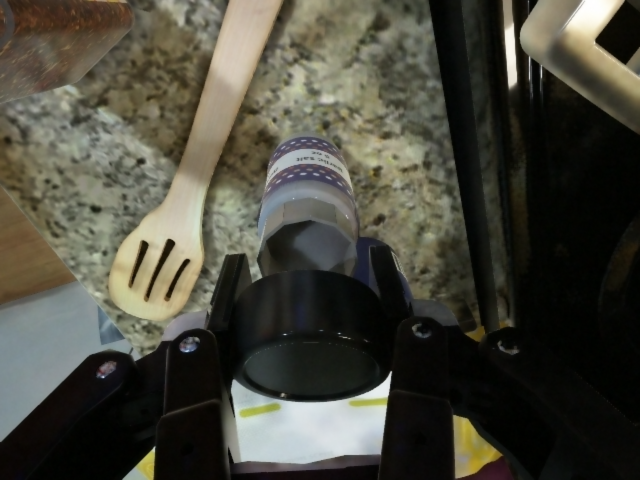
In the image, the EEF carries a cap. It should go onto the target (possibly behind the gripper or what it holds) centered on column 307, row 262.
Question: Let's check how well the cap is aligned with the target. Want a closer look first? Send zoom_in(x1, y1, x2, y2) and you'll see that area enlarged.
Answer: zoom_in(140, 190, 390, 440)
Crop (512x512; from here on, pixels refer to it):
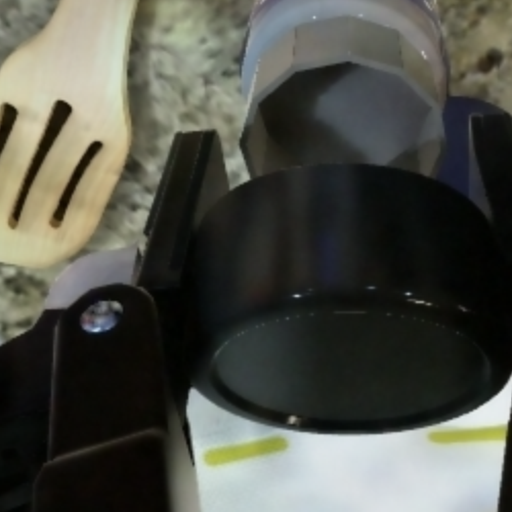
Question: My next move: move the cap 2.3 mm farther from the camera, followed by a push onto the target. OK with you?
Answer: Not yet. Tilt the cap's tail end 16.7° closer to the camera, pivoting on its leading end. Then make that move, and push it straight on.
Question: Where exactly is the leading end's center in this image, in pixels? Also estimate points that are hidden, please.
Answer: (344, 246)
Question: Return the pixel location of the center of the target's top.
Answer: (343, 147)
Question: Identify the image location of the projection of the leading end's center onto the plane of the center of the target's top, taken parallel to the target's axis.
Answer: (343, 137)
